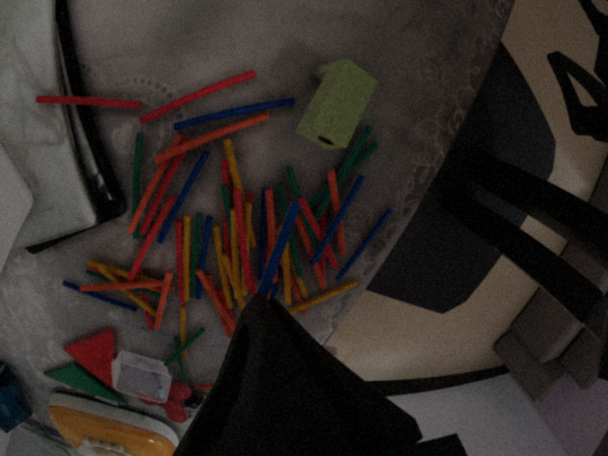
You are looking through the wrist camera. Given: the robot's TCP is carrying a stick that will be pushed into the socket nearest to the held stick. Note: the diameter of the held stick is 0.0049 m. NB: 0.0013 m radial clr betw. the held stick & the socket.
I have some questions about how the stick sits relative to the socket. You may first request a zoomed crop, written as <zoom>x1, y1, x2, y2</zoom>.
<zoom>210, 100, 400, 290</zoom>
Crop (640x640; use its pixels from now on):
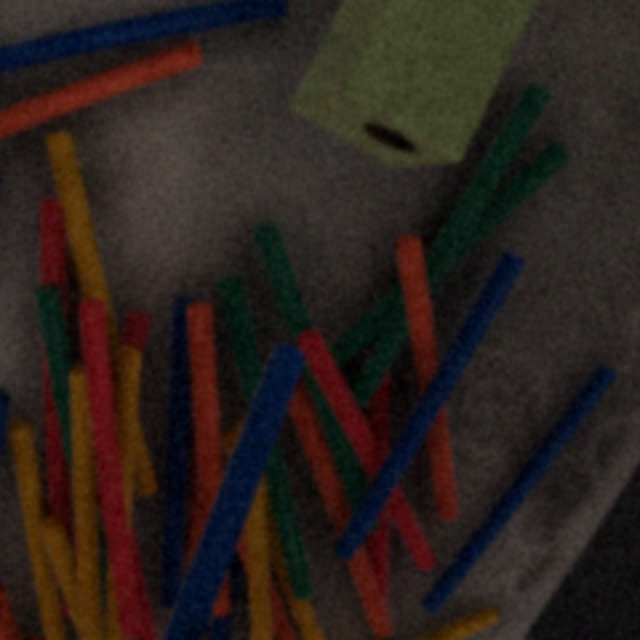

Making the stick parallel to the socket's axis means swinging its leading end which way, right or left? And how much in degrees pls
Right, 4°

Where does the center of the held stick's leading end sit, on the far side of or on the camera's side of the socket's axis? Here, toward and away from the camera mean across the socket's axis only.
Far side

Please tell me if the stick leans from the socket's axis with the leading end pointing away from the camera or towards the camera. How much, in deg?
Away, 22°

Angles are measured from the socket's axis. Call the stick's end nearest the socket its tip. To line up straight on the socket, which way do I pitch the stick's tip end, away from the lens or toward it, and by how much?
Toward the lens, 22°

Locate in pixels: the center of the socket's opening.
[389, 138]

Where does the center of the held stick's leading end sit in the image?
[290, 350]

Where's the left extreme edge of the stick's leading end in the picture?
[274, 343]

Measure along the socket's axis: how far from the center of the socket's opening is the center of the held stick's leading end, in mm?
31.5 mm

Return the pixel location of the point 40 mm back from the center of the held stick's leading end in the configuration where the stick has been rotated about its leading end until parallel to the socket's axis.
[176, 599]

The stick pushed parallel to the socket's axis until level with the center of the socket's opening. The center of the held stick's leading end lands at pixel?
[383, 154]

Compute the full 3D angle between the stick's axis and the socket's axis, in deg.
22°
